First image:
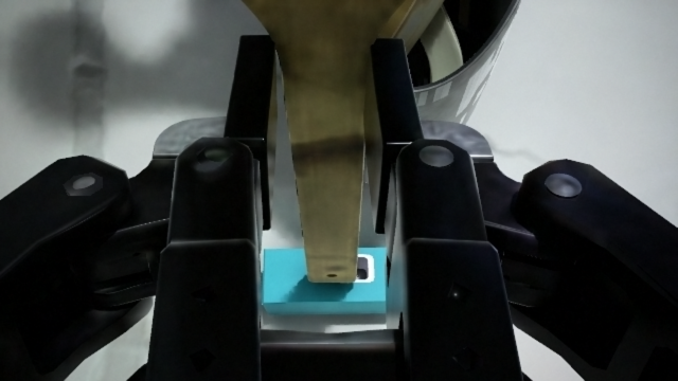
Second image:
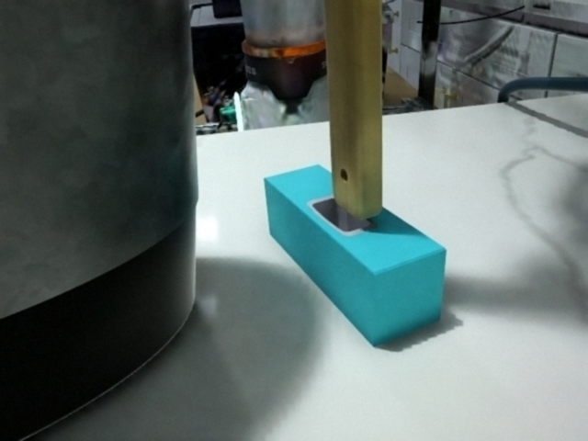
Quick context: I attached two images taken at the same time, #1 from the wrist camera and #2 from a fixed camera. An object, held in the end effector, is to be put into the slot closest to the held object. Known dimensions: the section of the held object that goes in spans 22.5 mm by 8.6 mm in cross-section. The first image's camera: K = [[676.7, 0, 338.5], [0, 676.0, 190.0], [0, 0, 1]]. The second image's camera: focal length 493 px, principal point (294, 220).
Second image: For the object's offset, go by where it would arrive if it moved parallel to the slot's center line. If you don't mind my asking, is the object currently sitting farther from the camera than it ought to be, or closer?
closer
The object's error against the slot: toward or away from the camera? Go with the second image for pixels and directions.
Toward
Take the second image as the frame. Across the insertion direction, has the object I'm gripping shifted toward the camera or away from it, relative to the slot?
It has shifted toward the camera.
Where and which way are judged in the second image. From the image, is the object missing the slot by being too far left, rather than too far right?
No
